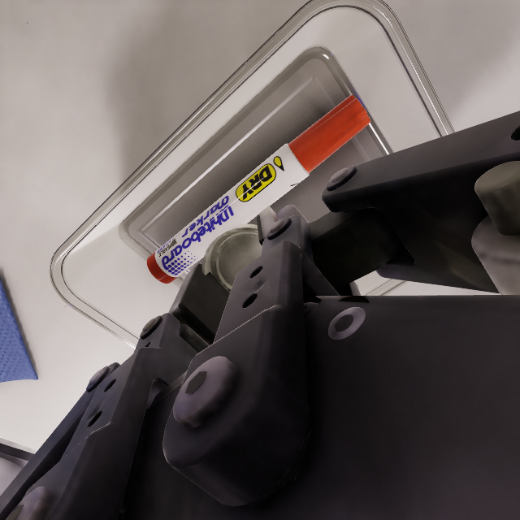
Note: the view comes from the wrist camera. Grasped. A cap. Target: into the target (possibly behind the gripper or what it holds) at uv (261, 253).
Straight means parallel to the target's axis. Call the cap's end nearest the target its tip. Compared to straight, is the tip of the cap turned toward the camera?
No
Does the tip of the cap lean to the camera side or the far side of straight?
It leans to the far side, by 16.0°.
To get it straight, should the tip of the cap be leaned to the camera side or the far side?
Lean it 16.0° to the camera side.
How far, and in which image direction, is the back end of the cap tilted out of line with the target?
3.2° to the left
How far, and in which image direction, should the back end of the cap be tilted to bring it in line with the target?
3.2° to the right
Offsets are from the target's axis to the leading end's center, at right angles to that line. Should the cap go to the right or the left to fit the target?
It should go to the right.
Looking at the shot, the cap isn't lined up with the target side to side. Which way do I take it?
Right
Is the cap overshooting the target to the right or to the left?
left
